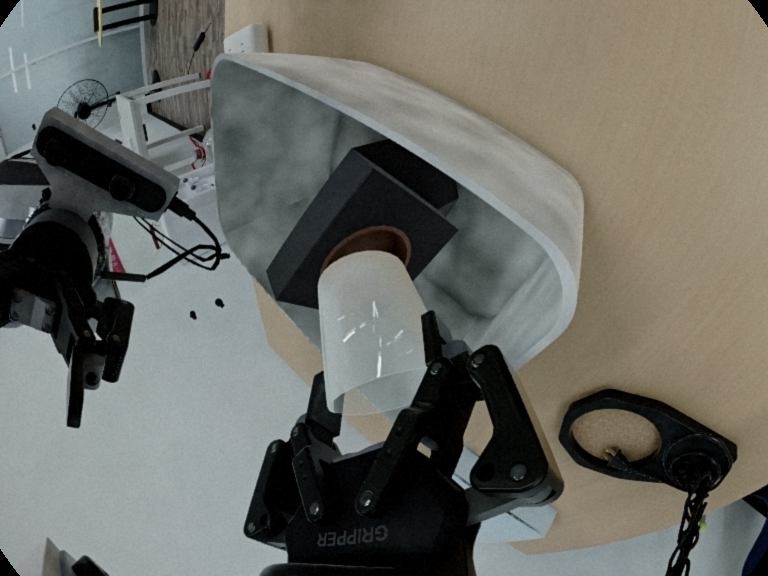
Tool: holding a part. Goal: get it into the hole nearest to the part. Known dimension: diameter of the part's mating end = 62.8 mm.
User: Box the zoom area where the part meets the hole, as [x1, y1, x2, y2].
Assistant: [270, 200, 520, 450]
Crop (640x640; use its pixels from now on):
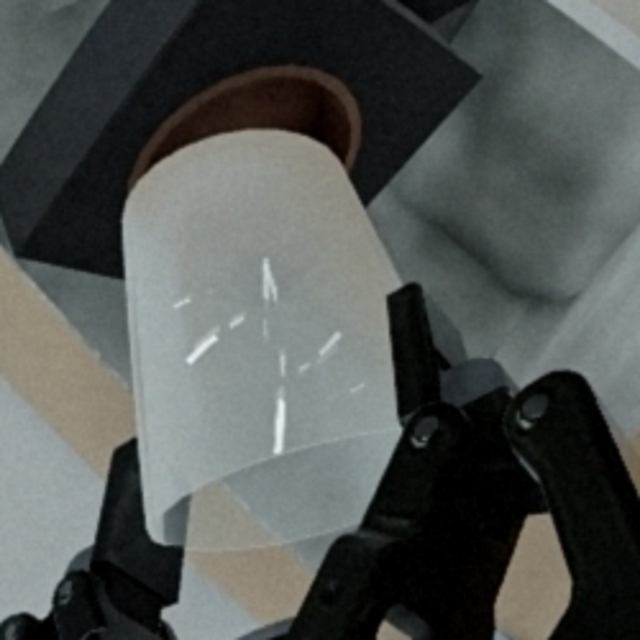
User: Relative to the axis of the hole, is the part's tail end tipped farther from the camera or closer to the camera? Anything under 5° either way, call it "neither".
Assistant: neither
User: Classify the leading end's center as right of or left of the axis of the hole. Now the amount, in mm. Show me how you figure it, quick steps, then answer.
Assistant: Leading end at (235, 208), hole at (248, 174)
Gap along the axis ≈ 9.2 mm
Pushed straight in, it lands at (221, 185)
Its miss has a component of 29.2 px left
Scale that way ≈ 3.69 px/mm
Offset = 29.2 / 3.69 = 7.9 mm
Answer: 7.9 mm left
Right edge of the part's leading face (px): (342, 165)
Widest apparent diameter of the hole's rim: 236 px
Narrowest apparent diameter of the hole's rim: 153 px
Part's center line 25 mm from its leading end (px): (257, 287)
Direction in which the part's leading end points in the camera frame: [-0.25, -0.79, 0.56]
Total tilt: 14°
